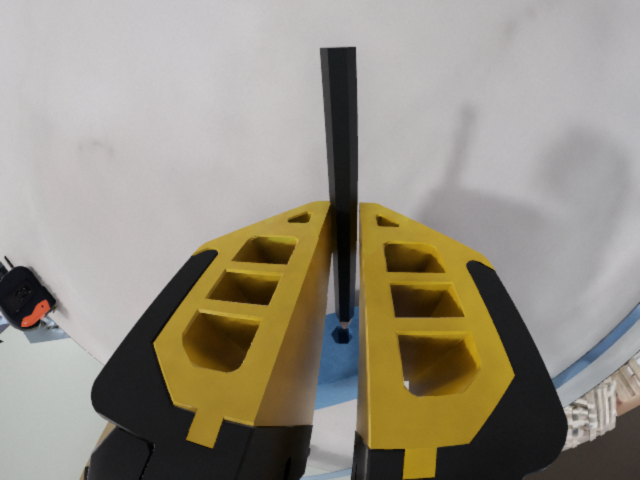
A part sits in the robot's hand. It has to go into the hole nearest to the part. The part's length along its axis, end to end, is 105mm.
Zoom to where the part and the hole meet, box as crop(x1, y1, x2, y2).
crop(300, 280, 400, 380)
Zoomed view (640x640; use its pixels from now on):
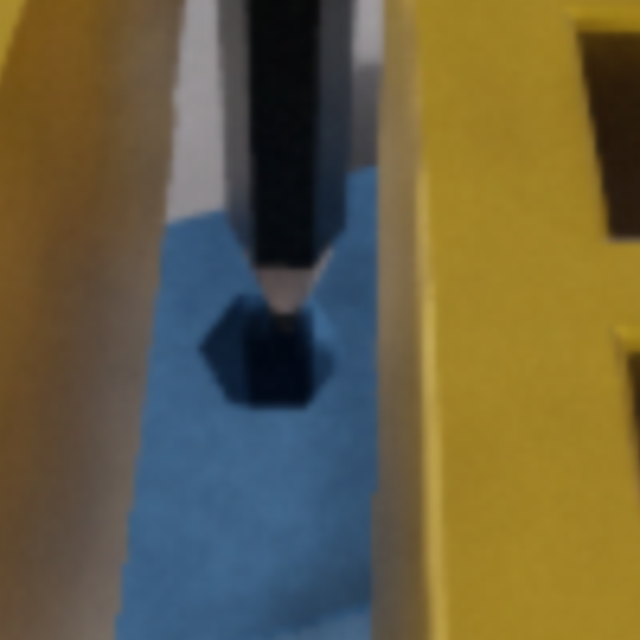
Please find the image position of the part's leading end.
[285, 328]
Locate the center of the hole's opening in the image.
[272, 349]
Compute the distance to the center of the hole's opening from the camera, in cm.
12.5 cm
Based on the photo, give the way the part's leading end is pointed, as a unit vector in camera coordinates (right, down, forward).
[0.07, 0.75, 0.66]
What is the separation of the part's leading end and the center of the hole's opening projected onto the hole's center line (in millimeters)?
2.4 mm
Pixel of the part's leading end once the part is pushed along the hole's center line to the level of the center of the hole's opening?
[286, 343]
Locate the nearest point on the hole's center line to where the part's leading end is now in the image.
[271, 334]
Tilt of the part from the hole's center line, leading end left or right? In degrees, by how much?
left, 1 deg
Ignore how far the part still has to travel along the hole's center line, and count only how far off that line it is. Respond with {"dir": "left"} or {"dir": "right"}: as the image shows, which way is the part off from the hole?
{"dir": "right"}
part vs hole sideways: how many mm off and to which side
1.0 mm, right
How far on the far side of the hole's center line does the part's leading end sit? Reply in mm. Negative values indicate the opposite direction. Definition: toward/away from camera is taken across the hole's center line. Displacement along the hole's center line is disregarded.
0.4
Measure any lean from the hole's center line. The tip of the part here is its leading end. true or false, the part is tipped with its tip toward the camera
true
